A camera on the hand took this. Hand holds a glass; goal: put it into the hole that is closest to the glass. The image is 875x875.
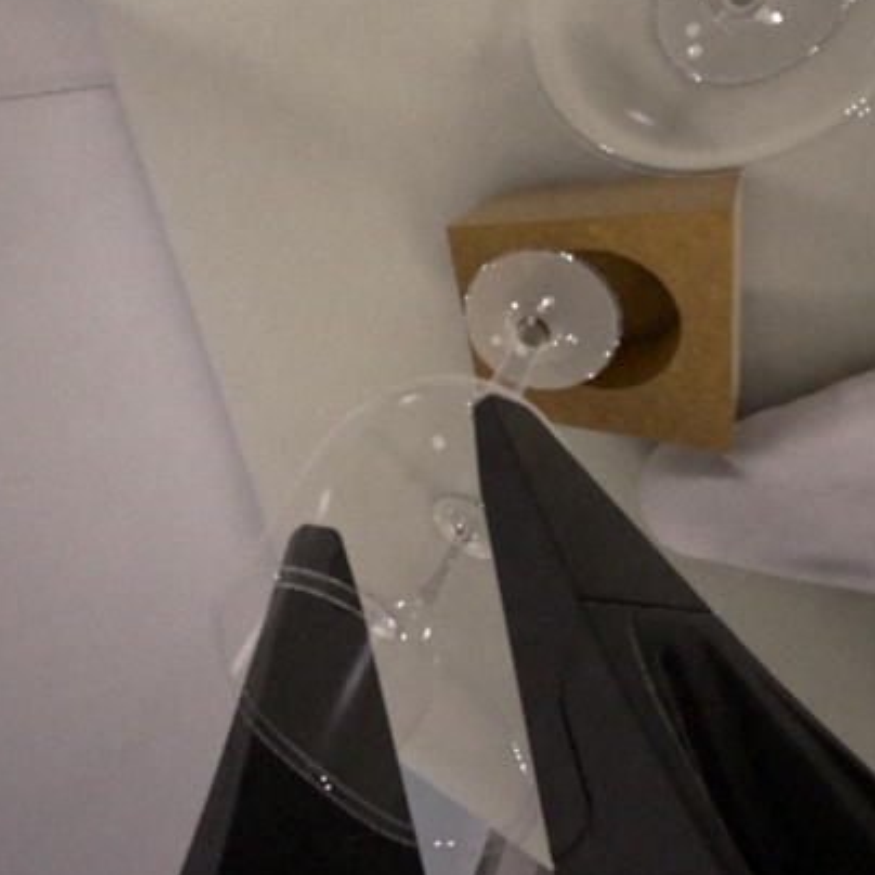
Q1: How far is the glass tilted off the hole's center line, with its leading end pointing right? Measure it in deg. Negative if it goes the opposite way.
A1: -6
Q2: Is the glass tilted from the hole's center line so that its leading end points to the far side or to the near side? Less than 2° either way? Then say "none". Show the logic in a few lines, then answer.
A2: If it were straight, the glass would be seen about 34° from end-on
It's seen about 26° from end-on
Its rear end leans 34 - 26 = 8° to the near side, so its leading end points to the far side
Answer: far side
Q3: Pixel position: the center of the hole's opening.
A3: (592,322)
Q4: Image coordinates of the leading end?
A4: (538,319)
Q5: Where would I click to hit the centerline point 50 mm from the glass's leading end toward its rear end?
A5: (505,390)
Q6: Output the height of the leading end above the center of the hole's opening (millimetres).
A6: 10.7 mm
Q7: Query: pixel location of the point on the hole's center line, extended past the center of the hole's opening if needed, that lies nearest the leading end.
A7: (585,336)
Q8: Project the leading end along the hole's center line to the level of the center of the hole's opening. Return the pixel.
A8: (547,307)
